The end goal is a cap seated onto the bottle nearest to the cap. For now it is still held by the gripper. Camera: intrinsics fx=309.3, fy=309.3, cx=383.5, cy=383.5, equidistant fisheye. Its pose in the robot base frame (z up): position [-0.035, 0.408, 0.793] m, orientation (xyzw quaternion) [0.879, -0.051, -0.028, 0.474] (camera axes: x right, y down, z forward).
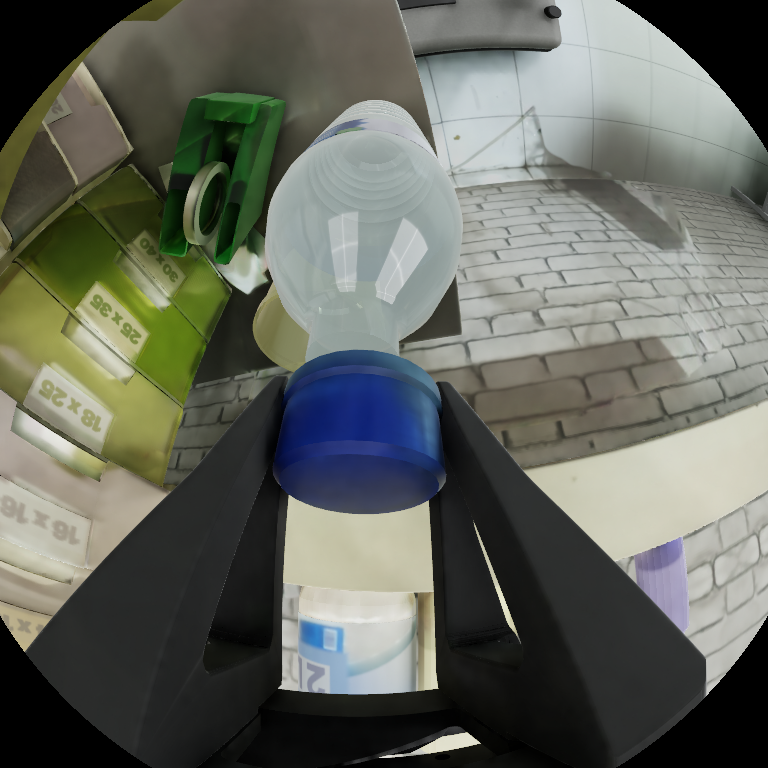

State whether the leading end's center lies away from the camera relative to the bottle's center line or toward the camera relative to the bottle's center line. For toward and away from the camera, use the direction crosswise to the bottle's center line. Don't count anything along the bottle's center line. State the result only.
Toward
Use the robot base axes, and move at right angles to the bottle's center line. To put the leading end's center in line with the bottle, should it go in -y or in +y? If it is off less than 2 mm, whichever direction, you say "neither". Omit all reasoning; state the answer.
-y
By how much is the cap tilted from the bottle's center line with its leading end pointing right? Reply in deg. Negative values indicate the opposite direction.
0
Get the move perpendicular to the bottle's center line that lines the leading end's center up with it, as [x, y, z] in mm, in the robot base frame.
[-4.5, -6.0, 0.0]
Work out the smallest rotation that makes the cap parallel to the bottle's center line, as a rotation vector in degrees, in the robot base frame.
[8, -1, 0]
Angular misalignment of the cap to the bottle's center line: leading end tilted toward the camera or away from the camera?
Away
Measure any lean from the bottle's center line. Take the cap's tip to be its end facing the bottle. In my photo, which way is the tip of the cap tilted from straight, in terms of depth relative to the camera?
Away from the camera
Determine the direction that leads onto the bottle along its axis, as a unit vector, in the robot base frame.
[0.00, 0.00, -1.00]
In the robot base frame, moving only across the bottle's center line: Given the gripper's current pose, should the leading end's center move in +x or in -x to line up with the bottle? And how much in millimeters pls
4.5 mm -x
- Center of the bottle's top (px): (352, 363)
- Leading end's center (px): (362, 407)
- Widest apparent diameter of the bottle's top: 95 px
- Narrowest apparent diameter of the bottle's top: 57 px
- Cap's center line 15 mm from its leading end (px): (359, 468)
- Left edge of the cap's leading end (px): (285, 402)
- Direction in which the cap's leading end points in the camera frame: [-0.01, -0.75, 0.66]
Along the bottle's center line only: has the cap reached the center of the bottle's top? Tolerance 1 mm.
No
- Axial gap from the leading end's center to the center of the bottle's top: 17.4 mm
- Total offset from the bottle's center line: 7.5 mm
